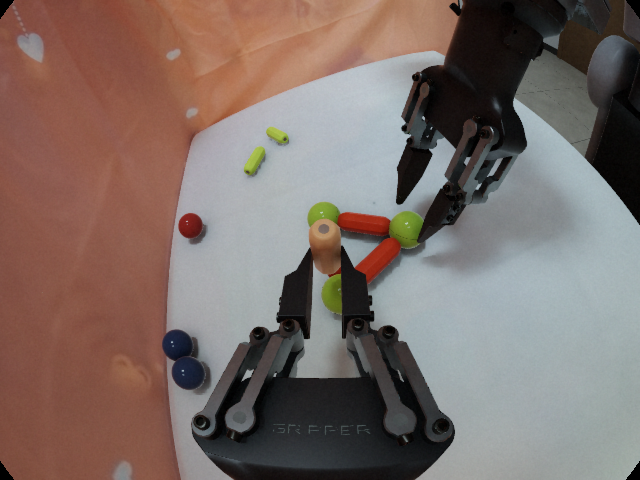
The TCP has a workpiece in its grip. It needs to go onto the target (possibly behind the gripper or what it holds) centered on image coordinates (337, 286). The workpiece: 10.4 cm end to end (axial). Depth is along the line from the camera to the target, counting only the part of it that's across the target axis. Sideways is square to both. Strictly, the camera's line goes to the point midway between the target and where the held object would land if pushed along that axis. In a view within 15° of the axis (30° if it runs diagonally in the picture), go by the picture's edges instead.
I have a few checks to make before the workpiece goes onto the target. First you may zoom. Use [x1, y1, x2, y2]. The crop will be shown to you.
[280, 230, 380, 330]
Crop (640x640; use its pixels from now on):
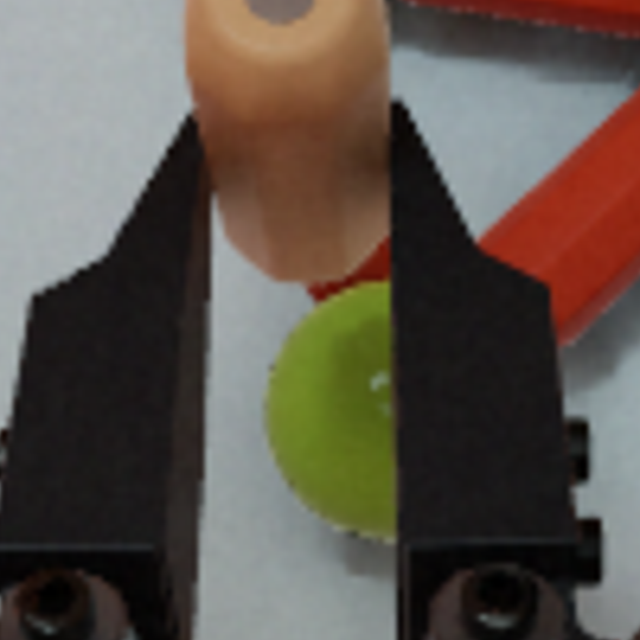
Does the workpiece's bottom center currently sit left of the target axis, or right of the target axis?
Left
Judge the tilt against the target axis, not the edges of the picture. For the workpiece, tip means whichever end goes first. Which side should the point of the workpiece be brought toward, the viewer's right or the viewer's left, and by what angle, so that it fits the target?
The viewer's right, 8°
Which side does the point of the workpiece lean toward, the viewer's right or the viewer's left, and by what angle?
The viewer's left, 8°
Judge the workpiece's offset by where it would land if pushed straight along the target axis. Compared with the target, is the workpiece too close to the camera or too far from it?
Too far
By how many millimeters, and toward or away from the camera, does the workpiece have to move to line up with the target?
8.1 mm toward the camera.
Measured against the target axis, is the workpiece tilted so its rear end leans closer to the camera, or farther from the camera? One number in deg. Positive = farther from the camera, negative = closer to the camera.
-10
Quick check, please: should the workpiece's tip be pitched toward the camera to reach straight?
Yes
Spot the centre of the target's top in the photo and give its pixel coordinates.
(366, 362)
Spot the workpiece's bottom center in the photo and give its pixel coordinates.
(318, 309)
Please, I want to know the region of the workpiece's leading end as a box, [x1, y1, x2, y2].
[200, 201, 436, 422]
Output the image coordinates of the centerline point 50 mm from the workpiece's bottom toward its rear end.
(296, 134)
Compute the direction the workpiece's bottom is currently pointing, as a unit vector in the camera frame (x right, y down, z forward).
[0.08, 0.47, 0.88]
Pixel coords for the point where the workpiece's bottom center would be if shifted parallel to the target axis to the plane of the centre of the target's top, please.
(324, 319)
